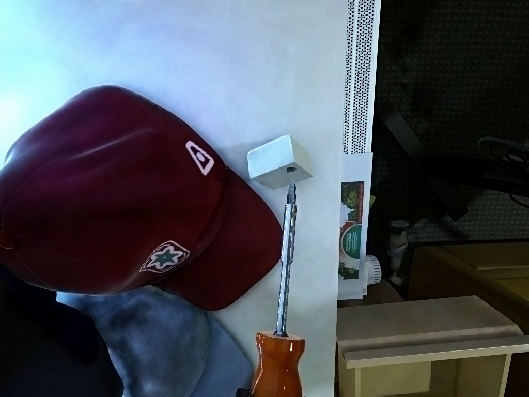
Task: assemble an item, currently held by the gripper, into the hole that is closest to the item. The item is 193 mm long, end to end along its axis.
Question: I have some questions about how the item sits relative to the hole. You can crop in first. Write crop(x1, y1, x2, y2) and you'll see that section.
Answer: crop(240, 150, 340, 250)
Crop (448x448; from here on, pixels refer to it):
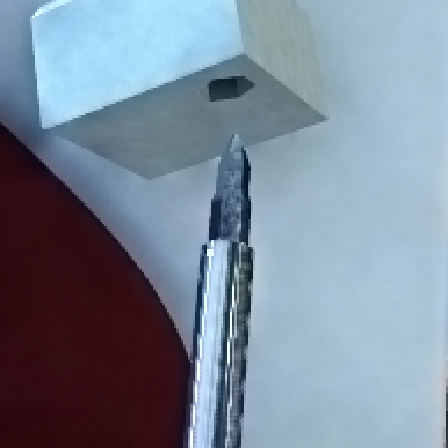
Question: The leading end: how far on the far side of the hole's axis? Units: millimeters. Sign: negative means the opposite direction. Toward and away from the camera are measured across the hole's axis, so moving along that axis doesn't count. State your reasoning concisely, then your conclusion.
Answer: Leading end at (236, 135), hole at (226, 88)
Gap along the axis ≈ 9.7 mm
Pushed straight in, it lands at (228, 86)
Its miss has a component of 2.4 px nearer to the camera
Scale that way ≈ 2.41 px/mm
Offset = 2.4 / 2.41 = 1.0 mm
Answer: -1.0
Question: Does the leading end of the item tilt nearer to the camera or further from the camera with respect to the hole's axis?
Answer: Further
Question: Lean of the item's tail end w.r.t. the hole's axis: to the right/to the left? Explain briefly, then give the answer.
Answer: Leading end at (236, 135)
30 mm back along its center line: (224, 297)
If it were straight, that would be at (263, 300)
The difference has a component of 38.6 px to the left
At about 6.1 px/mm, that's 38.6 / 6.1 = 6.3 mm
Its tail end leans asin(6.3 / 30) = 12° that way, so its leading end points to the right
Answer: Left
